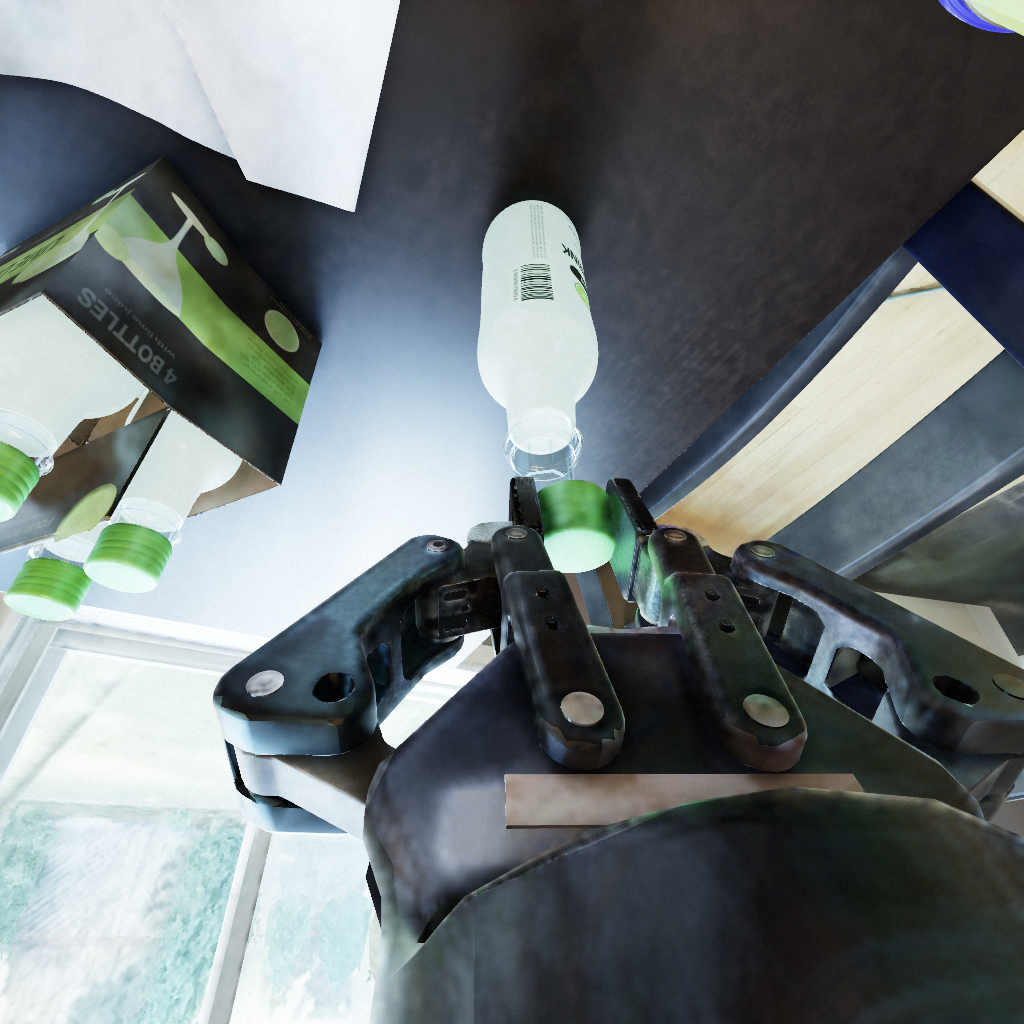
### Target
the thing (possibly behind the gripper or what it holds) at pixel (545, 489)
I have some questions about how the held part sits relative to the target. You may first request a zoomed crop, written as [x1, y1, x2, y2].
[490, 400, 660, 570]
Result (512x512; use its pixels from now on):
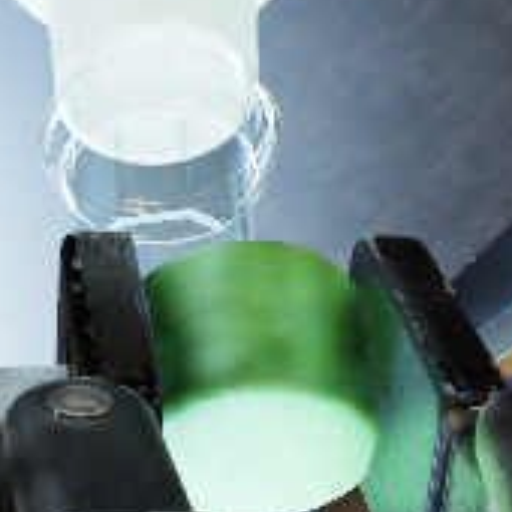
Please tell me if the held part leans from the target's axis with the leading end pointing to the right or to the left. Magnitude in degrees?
0 degrees
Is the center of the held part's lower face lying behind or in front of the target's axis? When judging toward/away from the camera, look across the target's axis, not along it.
In front
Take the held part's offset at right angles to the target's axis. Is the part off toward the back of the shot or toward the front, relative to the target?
Toward the front
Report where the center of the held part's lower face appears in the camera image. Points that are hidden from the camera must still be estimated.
(239, 316)
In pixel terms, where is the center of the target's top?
(168, 269)
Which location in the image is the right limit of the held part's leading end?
(363, 306)
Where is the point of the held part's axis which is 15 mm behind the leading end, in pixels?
(252, 436)
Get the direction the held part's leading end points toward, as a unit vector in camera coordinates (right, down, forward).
[-0.02, -0.79, 0.61]
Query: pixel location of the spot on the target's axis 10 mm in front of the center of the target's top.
(172, 342)
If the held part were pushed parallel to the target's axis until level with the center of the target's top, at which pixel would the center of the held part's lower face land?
(232, 242)
